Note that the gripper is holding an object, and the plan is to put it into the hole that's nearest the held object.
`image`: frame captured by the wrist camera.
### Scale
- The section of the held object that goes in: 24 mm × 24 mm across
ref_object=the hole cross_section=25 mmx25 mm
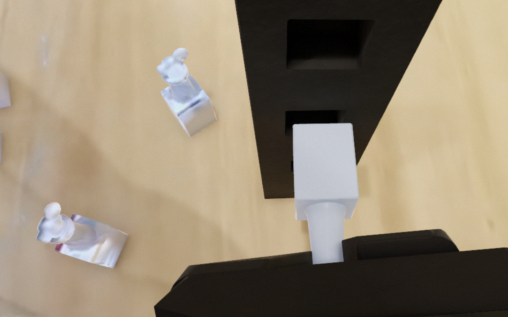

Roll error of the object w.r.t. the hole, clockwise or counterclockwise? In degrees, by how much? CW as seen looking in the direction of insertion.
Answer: Counterclockwise, 2°

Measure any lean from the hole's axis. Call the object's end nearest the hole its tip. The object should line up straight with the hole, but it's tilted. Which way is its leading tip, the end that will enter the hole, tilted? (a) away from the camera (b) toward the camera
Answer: a

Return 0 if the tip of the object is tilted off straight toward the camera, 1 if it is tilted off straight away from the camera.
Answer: 1

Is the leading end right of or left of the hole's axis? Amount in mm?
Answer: Right, 3 mm

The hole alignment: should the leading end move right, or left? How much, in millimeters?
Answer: Left, 3 mm

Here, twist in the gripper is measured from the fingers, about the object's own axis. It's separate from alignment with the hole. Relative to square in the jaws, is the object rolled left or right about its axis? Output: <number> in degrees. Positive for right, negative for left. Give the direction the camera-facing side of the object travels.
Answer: +8

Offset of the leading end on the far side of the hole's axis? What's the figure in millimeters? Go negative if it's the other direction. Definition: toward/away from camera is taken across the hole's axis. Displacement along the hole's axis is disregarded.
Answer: -2

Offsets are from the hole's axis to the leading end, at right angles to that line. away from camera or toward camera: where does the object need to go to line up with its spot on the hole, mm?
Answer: away from camera, 2 mm

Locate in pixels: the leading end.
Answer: (321, 138)

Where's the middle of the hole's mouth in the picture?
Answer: (314, 123)

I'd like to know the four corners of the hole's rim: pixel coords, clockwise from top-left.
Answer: (285, 110), (346, 109), (338, 134), (285, 135)

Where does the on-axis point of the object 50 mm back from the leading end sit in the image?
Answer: (327, 251)

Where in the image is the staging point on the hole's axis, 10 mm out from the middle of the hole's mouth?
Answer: (315, 145)

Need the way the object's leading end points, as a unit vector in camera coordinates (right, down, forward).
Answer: [-0.05, -0.92, 0.39]

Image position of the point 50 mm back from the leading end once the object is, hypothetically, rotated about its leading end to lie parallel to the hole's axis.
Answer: (328, 255)

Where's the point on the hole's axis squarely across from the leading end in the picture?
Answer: (314, 140)

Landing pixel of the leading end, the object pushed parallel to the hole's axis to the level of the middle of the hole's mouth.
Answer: (319, 121)

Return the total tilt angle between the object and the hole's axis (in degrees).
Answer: 7°
